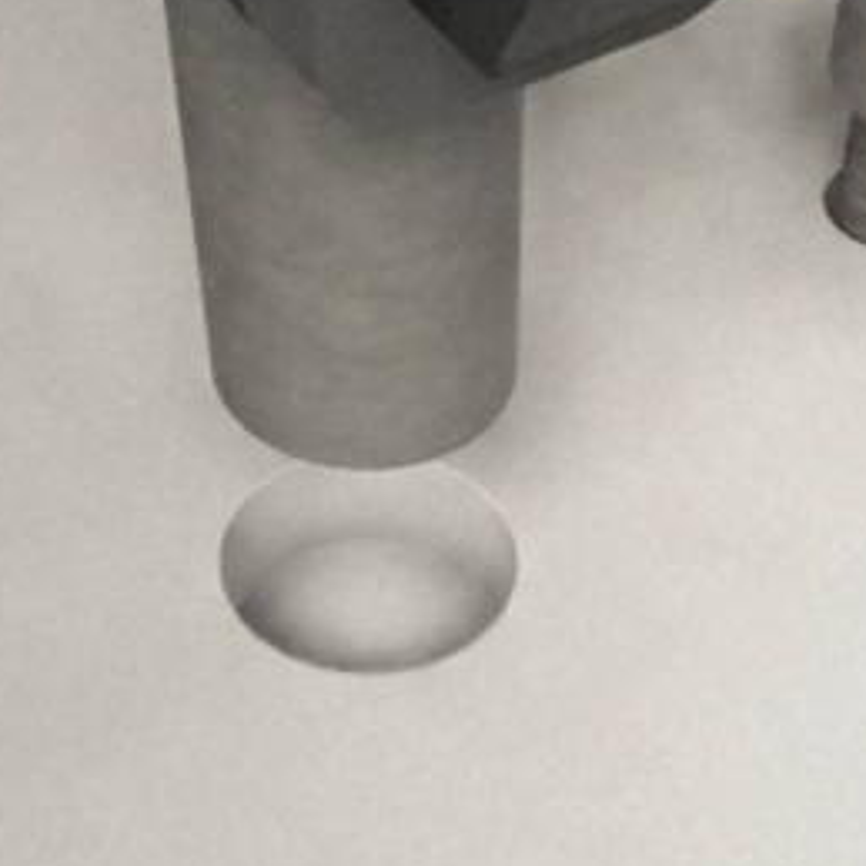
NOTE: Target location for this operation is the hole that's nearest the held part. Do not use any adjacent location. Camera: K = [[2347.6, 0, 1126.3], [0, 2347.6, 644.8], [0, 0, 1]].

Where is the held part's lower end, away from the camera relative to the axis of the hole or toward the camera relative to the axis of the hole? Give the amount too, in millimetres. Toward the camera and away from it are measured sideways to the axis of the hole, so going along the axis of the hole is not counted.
toward, 1.6 mm
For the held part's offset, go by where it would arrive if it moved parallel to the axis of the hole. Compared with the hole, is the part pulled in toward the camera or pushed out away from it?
Pulled in
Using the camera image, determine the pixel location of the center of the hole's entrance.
(371, 556)
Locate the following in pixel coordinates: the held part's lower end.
(367, 364)
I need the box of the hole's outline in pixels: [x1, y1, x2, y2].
[220, 450, 516, 670]
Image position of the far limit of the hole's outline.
(368, 449)
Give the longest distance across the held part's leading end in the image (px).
306 px
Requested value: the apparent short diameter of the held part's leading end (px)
216 px
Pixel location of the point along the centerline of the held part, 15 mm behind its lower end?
(356, 154)
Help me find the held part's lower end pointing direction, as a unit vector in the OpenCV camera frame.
[-0.22, 0.58, 0.78]
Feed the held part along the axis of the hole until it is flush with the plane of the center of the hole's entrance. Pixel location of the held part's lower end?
(372, 578)
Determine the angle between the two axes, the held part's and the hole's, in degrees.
1 degree
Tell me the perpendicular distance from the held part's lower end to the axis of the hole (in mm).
1.6 mm
